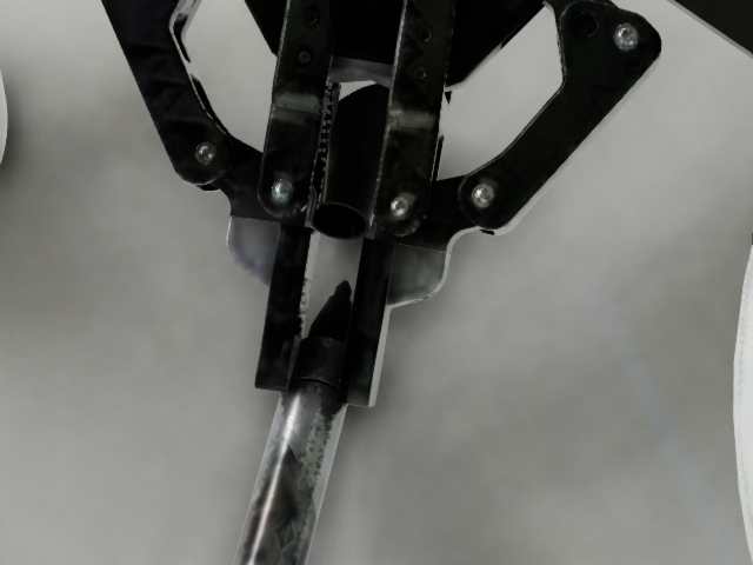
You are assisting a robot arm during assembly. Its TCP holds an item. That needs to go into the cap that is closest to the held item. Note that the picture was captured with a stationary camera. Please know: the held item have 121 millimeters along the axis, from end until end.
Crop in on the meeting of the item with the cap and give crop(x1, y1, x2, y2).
crop(280, 120, 540, 380)
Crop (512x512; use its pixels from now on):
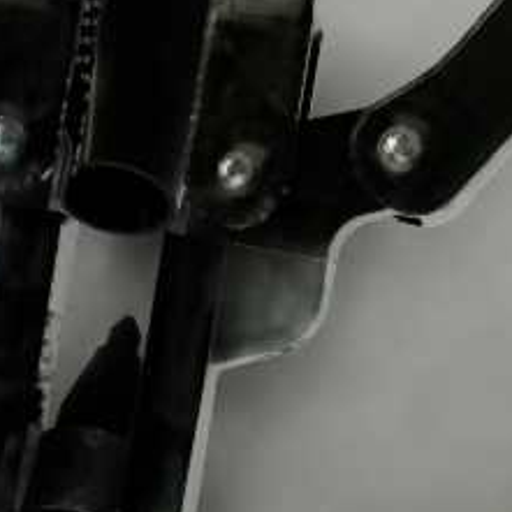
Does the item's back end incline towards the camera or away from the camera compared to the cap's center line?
towards
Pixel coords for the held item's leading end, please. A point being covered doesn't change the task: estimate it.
(129, 317)
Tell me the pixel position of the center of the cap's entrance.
(114, 198)
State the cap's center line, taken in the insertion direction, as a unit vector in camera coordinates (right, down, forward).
[0.19, -0.82, 0.53]
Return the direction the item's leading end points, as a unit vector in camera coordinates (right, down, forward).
[0.19, -0.74, 0.64]
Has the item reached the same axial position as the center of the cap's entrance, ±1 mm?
no
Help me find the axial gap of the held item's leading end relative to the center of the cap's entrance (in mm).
16.6 mm
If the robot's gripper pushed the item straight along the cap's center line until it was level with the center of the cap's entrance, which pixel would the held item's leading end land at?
(157, 205)
